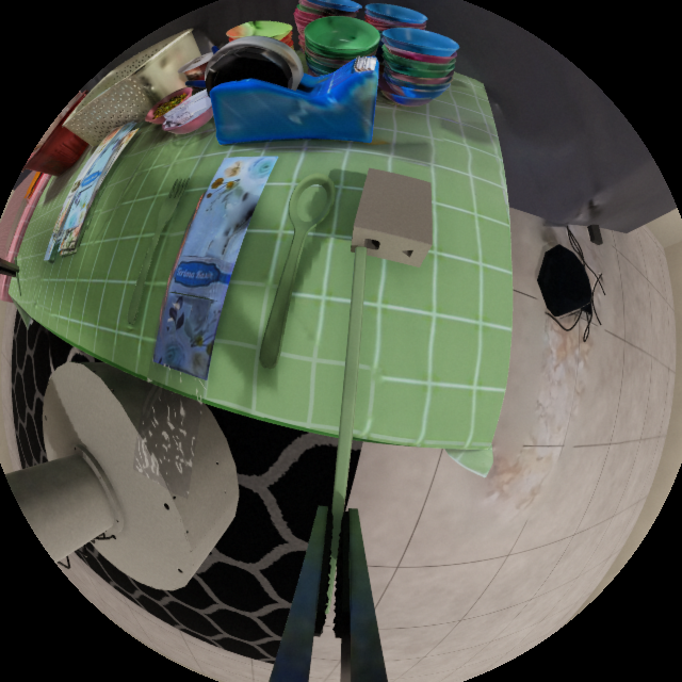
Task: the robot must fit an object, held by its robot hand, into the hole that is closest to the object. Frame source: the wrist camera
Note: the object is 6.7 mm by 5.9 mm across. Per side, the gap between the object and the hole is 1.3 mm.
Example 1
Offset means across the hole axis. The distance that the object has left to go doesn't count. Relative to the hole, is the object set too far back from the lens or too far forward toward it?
Too far back from the lens, 4.2 mm.

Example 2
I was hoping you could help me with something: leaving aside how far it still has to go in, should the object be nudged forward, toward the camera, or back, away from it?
forward

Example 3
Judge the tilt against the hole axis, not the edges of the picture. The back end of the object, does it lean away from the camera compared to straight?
No

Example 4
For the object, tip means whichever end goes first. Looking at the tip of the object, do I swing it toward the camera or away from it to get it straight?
Toward

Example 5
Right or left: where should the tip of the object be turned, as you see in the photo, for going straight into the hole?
right

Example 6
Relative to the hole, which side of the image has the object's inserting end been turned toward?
Left

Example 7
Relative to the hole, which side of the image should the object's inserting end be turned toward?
Right

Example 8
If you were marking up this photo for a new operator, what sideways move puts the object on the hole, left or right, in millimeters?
Right, 5.1 mm
